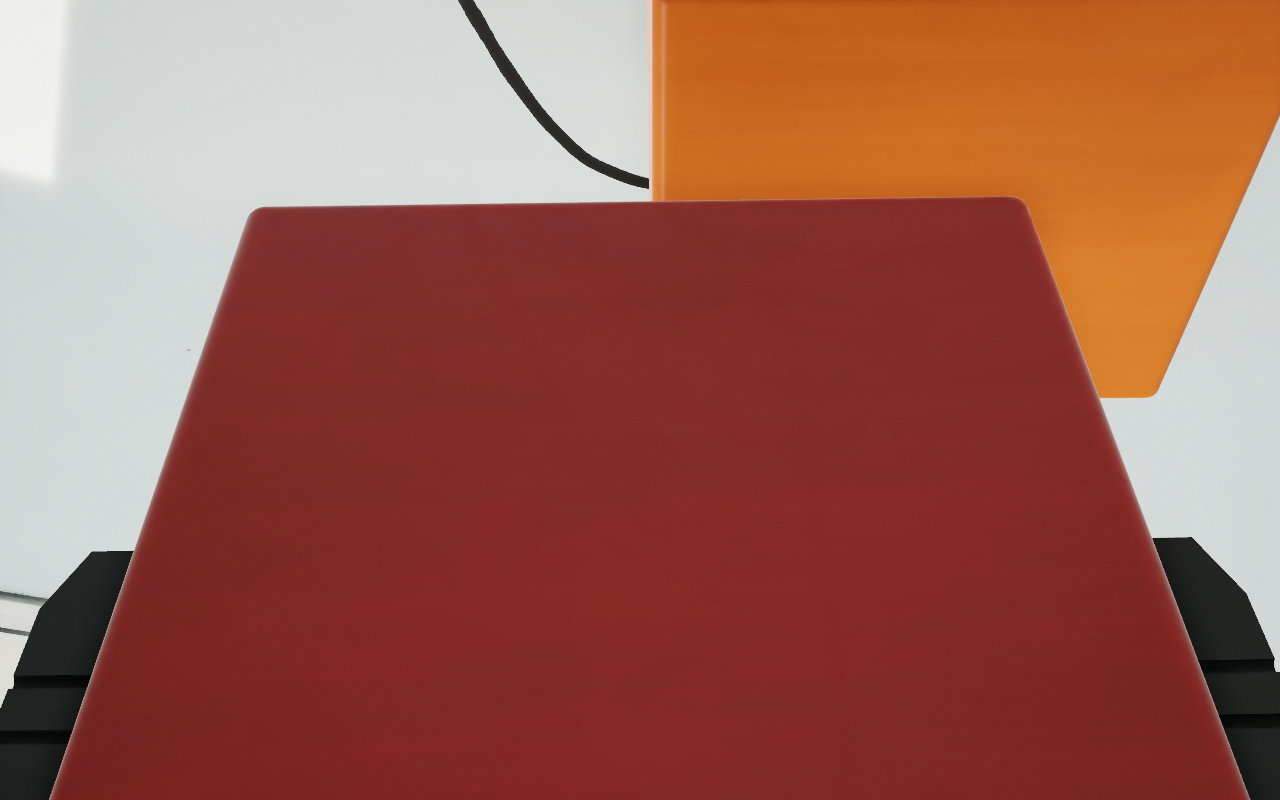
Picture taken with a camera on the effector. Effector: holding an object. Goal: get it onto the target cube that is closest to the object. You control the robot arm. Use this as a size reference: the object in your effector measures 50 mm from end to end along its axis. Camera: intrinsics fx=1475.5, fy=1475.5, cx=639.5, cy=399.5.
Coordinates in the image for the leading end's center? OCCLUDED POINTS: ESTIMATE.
(640,474)

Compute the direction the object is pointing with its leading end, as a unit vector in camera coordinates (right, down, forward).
[-0.01, -0.65, 0.76]

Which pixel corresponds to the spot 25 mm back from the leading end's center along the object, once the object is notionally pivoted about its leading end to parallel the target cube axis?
(641,792)

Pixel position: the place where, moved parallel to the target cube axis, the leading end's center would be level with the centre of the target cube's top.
(640,234)

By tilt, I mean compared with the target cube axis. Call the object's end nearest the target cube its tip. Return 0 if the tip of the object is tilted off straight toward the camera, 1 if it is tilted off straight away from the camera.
1

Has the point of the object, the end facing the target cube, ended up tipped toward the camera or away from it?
Away from it

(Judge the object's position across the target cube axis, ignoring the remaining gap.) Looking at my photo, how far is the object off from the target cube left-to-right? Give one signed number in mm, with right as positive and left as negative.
-25.7 mm

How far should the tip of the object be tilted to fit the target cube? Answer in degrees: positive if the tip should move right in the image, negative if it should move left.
+2°
